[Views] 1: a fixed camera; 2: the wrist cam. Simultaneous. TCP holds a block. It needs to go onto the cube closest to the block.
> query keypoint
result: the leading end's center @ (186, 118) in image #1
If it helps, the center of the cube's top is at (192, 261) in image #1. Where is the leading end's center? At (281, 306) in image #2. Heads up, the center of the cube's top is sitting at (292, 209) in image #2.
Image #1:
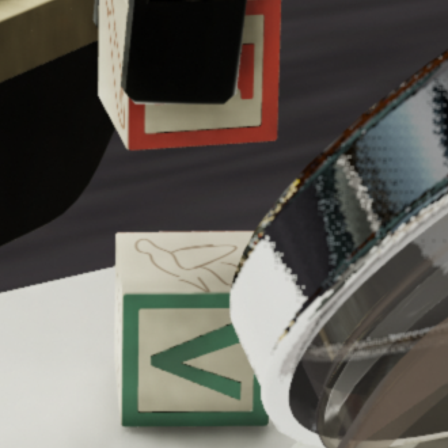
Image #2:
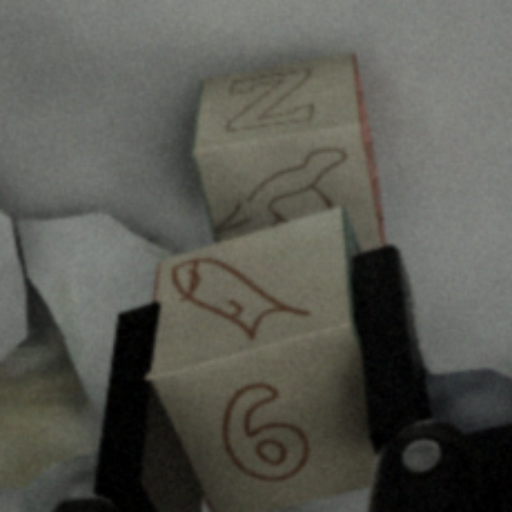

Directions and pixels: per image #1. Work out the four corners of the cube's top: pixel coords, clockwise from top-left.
(114, 231), (260, 229), (273, 292), (121, 293)
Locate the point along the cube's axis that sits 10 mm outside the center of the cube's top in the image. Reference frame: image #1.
(193, 215)
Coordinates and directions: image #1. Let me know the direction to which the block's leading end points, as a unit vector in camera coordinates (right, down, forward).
[0.02, 0.92, 0.38]
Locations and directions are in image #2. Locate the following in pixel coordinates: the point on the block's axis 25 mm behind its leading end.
(281, 410)
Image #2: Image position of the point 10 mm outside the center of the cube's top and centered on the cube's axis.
(292, 240)
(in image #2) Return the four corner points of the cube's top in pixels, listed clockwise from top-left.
(189, 152), (363, 122), (389, 264), (226, 289)
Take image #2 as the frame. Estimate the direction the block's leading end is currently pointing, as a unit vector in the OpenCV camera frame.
[0.11, -0.55, 0.83]
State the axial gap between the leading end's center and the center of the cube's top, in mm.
31 mm
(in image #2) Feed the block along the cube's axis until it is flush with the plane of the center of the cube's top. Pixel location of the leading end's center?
(283, 201)
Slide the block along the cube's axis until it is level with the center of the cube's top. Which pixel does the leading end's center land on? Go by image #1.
(183, 263)
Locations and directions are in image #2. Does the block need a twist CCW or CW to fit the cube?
It needs a 9° twist CW.
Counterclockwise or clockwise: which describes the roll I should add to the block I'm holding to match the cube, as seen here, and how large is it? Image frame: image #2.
Clockwise, 9°.
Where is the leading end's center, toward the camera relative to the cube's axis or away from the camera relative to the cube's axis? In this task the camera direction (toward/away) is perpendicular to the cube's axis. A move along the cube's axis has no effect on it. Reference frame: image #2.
toward
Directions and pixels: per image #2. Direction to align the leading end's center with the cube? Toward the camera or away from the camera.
away
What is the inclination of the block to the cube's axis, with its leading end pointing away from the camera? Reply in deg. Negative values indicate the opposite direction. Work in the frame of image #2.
0
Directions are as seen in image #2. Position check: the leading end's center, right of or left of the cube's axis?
left
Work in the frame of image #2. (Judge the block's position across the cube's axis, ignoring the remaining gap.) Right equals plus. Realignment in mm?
2 mm
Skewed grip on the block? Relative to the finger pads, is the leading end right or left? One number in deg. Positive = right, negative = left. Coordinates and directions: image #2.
0
